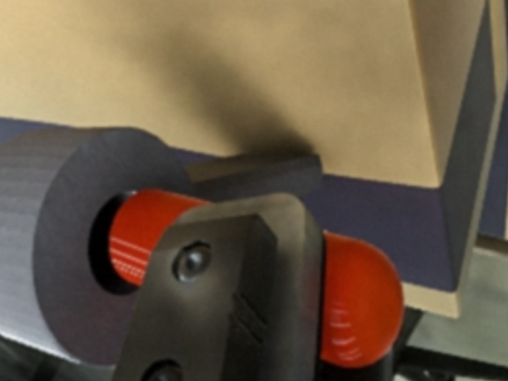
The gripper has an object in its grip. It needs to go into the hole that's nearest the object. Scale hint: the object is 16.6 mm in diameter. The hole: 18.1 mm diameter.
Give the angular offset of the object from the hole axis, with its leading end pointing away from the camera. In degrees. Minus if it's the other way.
3
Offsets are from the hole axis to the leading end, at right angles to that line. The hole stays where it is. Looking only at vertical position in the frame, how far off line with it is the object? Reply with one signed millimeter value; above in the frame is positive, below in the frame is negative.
+2 mm
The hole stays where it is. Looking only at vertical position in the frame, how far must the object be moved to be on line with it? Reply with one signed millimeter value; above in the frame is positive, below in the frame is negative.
-2 mm
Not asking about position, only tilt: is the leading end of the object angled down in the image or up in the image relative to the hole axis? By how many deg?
7 degrees up
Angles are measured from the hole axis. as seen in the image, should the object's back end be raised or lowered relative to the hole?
it should be raised.
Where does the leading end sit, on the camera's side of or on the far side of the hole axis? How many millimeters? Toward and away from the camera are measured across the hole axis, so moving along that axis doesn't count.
2 mm to the far side
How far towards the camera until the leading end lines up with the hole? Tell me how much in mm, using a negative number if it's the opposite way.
2
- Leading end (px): (144, 234)
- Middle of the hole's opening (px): (126, 242)
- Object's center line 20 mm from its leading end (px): (225, 261)
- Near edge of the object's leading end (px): (109, 229)
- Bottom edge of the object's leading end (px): (134, 282)
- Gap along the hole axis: 3 mm
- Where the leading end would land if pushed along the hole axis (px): (134, 233)
